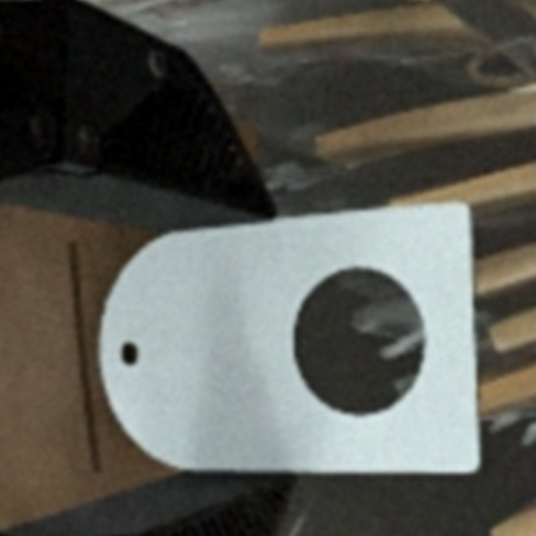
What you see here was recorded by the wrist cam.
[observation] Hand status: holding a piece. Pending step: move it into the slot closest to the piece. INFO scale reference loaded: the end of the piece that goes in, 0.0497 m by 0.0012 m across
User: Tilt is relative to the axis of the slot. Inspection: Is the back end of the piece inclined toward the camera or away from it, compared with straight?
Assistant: The back end is inclined 5° away from the camera.
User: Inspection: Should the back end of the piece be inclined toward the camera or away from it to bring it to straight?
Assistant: The back end should be inclined 5° toward the camera.
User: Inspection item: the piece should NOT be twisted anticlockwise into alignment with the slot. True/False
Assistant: False
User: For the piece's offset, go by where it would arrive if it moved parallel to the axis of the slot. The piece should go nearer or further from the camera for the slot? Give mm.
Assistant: Nearer, 4.5 mm.
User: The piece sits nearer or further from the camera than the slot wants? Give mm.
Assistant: Further, 4.5 mm.
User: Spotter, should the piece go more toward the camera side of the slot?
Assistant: Yes
